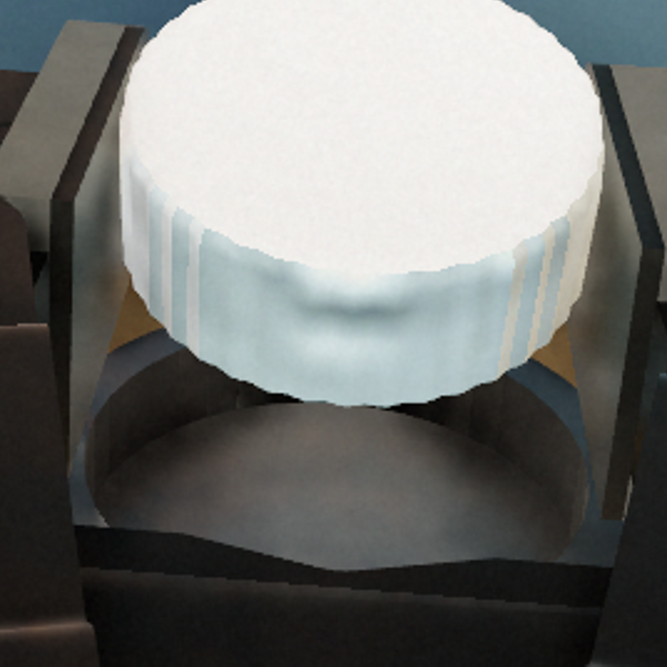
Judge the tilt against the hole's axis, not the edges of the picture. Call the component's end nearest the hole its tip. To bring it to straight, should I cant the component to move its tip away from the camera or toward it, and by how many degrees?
Tip toward the camera, 16°

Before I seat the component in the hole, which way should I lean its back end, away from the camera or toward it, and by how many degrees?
Away from the camera, by 16 degrees.

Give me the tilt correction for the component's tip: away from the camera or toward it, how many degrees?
Toward the camera, 16°

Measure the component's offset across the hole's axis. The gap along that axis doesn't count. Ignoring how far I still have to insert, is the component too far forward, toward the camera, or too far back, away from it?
It's too far back.

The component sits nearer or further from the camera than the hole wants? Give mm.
Further, 6.0 mm.

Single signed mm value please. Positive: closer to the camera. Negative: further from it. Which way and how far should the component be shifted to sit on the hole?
6.0
